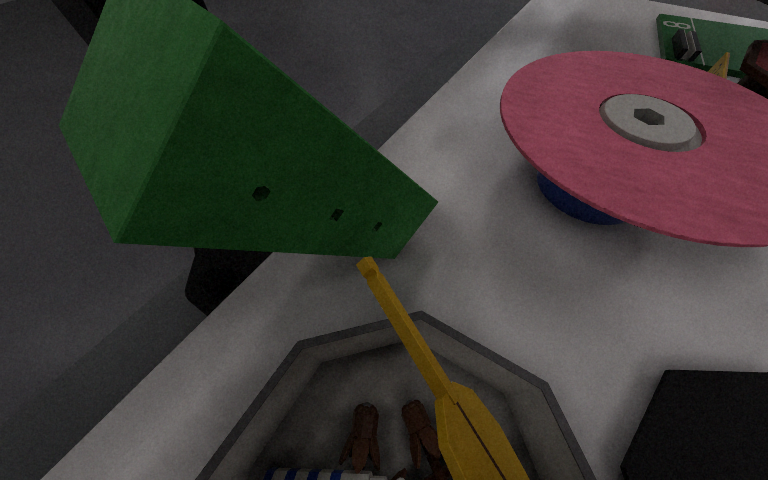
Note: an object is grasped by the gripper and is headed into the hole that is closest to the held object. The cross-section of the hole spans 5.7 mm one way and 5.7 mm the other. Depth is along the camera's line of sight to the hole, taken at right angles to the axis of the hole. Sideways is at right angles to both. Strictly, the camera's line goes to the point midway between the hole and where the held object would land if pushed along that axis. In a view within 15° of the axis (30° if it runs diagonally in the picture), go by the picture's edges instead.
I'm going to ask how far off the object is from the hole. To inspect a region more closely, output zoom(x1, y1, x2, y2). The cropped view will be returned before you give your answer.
zoom(230, 160, 450, 380)
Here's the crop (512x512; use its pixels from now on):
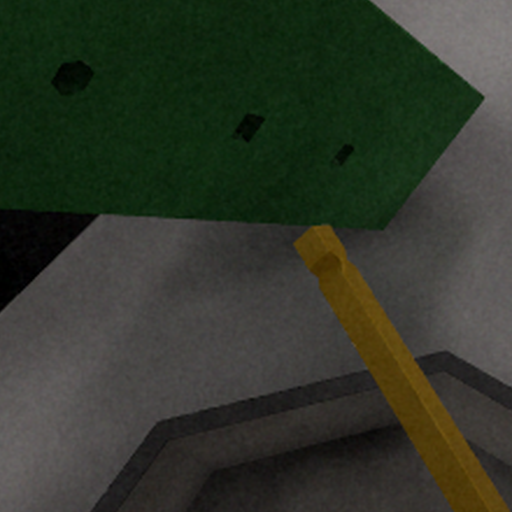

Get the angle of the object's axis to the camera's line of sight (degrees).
72

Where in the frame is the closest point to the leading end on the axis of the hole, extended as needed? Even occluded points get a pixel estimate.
[342, 216]

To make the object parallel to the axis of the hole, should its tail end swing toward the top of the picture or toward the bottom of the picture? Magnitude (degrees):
13° up

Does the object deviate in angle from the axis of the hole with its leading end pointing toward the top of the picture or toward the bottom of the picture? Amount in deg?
13° up

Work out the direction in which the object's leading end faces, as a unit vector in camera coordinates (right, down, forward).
[-0.52, -0.79, 0.32]

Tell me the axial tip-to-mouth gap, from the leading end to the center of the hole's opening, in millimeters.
25.3

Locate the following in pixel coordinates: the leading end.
[311, 233]

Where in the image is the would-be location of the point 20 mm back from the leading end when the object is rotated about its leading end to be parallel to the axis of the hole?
[400, 322]

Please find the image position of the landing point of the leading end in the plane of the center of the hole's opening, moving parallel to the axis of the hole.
[216, 140]

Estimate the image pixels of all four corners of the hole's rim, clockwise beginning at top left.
[247, 112], [265, 118], [248, 142], [229, 138]

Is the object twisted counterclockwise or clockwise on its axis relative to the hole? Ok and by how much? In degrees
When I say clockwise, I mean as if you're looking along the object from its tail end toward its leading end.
Unclear from this view: somewhere between 11° clockwise and 24° counterclockwise. I'd look again from closer, or from another side.

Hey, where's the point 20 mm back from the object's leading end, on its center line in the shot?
[378, 343]

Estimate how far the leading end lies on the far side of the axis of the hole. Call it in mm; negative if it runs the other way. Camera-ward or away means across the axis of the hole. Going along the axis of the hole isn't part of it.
-4.3

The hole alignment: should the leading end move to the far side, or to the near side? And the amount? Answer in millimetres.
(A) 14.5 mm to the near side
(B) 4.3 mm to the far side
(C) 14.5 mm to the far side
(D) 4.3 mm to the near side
B

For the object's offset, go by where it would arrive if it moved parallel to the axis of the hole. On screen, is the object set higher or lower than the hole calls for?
lower

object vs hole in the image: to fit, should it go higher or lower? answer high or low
high
